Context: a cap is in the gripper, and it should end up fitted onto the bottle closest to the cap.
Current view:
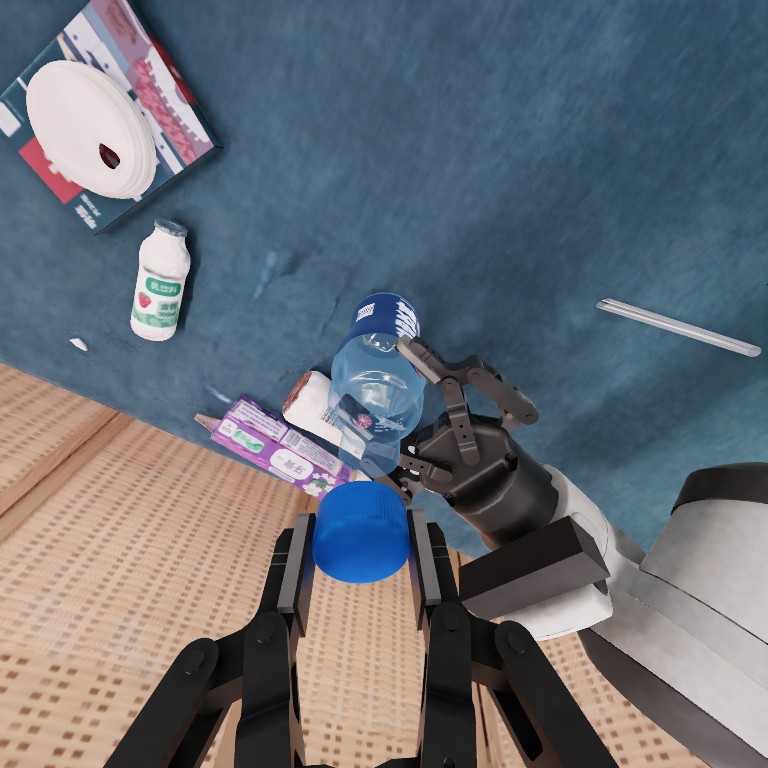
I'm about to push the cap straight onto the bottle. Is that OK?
Not yet. Swing the cap's back end 5° left and 9° farther from the camera, pivoting on its leading end. Then slide it straight on.

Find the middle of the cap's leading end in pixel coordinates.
[362, 514]

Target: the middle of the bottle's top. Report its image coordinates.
[368, 457]

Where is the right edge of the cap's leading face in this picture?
[405, 516]

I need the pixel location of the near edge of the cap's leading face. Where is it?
[365, 479]

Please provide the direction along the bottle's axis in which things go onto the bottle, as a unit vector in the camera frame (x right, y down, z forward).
[0.05, -0.55, 0.83]

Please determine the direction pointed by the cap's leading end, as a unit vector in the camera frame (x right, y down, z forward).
[-0.05, -0.43, 0.90]

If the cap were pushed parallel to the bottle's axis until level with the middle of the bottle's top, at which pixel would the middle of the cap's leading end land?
[368, 458]
